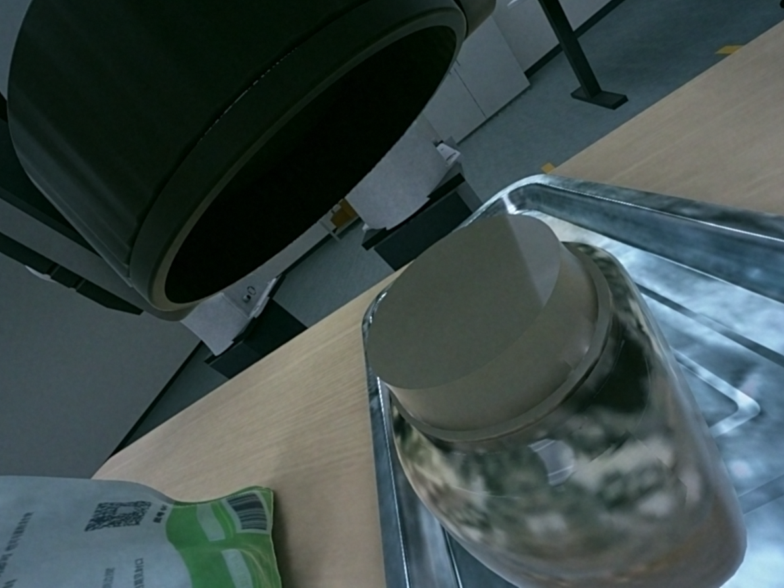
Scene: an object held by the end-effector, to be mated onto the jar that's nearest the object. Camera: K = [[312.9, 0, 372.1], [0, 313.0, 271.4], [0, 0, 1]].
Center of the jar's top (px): (445, 290)
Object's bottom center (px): (321, 187)
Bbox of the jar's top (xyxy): [366, 214, 559, 389]
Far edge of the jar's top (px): (414, 259)
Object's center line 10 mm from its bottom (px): (282, 144)
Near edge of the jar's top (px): (506, 349)
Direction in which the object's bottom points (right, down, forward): [0.67, 0.73, 0.10]
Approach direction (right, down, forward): [0.67, 0.66, 0.34]
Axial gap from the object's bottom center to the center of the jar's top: 39.9 mm
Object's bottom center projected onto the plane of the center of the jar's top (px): (450, 322)
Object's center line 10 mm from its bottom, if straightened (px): (278, 142)
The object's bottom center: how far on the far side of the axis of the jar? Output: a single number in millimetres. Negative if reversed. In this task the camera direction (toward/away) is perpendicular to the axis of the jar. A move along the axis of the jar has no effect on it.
-11.5
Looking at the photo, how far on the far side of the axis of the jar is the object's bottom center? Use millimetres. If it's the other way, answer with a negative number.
-11.5
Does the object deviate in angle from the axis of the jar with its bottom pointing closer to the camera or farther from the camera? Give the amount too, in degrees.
14° closer
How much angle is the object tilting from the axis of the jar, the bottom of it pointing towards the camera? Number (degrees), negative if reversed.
14
